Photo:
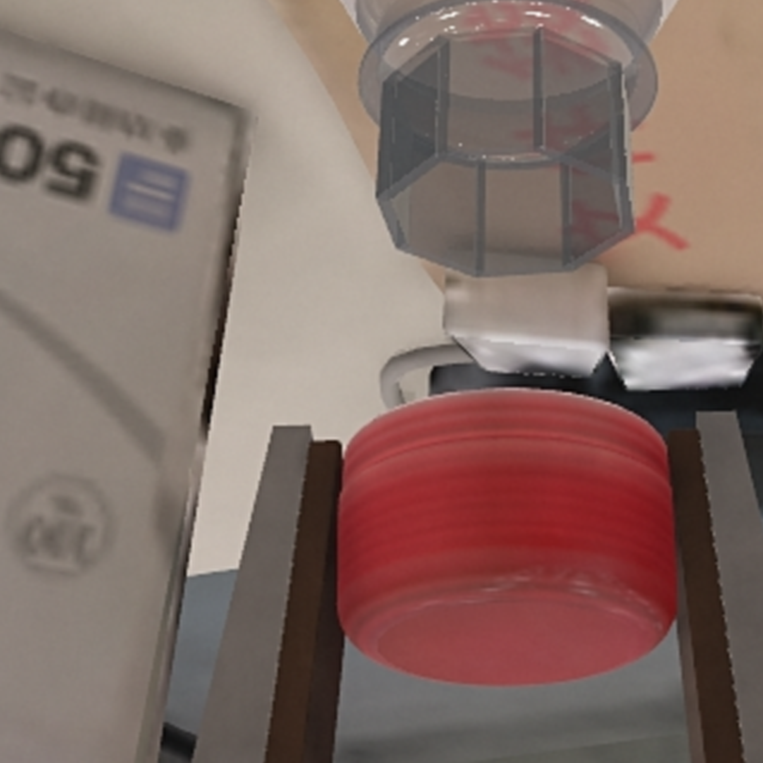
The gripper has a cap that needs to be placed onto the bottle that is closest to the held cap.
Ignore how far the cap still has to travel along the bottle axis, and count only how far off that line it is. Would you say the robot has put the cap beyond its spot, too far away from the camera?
Yes
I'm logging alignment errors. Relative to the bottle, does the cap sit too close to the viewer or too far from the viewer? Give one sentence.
It sits too far from the viewer.
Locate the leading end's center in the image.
(505, 456)
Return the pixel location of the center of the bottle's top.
(507, 215)
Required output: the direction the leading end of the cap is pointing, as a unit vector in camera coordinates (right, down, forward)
[-0.01, -0.79, 0.61]
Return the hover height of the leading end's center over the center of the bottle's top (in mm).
21.2
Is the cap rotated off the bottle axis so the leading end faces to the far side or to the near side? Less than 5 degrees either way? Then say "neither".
neither
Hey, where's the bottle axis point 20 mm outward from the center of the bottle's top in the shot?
(506, 399)
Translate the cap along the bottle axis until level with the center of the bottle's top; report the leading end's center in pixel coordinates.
(506, 265)
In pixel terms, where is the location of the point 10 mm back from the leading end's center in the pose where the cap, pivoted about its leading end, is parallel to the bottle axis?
(505, 557)
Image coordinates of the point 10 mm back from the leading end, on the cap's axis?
(507, 556)
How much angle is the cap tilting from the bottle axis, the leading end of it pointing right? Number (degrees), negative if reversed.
-1
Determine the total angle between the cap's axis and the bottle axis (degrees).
1
